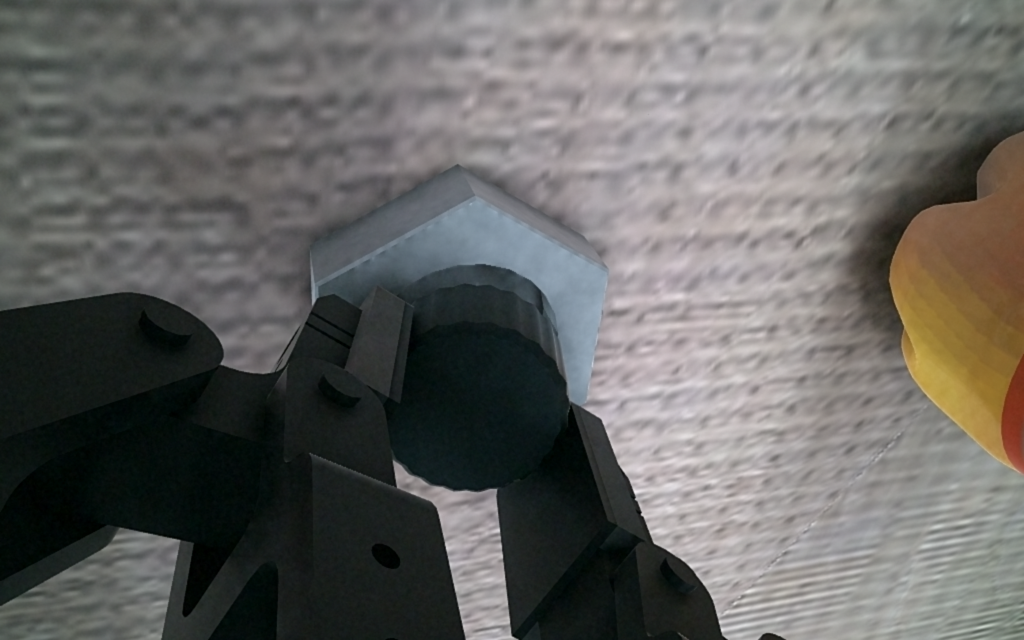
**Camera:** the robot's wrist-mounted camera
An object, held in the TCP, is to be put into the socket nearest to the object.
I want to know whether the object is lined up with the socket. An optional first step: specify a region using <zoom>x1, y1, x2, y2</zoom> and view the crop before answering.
<zoom>300, 170, 620, 490</zoom>
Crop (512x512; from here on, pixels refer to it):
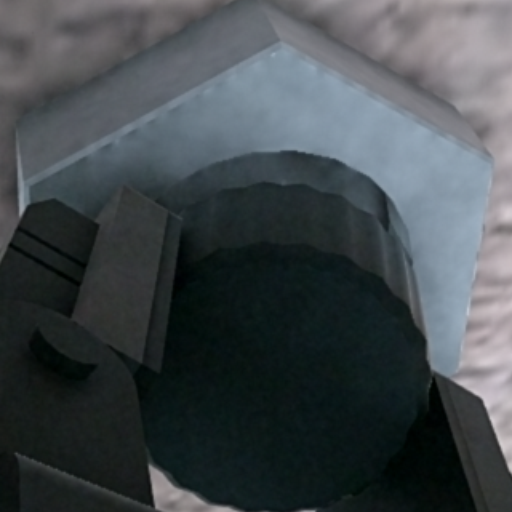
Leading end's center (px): (274, 318)
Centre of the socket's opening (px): (263, 289)
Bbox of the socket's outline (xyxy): [106, 150, 413, 412]
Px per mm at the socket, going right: 9.0
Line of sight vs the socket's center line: 36 degrees
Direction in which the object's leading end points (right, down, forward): [-0.04, -0.42, 0.91]
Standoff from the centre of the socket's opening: 6.3 mm
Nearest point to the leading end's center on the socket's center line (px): (276, 321)
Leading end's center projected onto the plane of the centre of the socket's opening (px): (262, 285)
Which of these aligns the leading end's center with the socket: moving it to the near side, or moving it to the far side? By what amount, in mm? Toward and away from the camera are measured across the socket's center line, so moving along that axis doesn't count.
0.5 mm to the far side
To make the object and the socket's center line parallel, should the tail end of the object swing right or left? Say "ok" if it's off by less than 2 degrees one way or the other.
Right
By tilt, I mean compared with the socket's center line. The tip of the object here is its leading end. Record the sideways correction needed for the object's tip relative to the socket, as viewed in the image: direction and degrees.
Left, 10°
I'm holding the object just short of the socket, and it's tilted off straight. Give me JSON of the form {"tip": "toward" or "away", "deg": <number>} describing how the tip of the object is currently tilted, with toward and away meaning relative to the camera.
{"tip": "away", "deg": 11}
